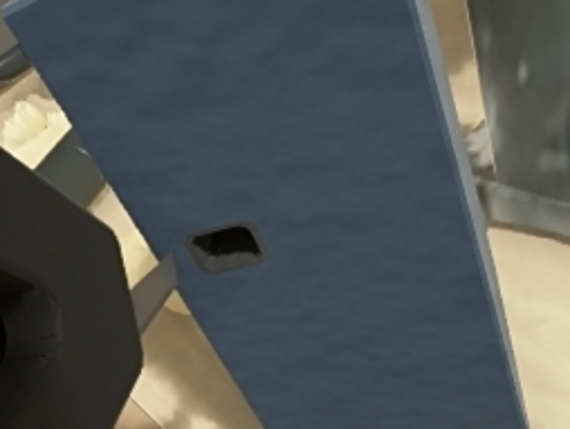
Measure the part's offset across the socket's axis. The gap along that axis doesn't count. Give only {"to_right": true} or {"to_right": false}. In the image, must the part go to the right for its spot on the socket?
{"to_right": true}
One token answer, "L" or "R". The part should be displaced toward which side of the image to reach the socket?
R
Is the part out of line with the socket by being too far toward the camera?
No
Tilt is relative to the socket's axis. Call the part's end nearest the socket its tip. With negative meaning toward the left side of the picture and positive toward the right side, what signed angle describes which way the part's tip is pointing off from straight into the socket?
+10°
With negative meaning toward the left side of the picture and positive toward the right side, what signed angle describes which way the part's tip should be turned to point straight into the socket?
-10°
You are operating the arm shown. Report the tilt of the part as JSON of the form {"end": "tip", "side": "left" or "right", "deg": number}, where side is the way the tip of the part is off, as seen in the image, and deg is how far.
{"end": "tip", "side": "right", "deg": 10}
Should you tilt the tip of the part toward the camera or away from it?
toward
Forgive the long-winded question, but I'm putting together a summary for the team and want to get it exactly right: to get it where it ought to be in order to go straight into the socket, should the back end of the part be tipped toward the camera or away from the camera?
Away
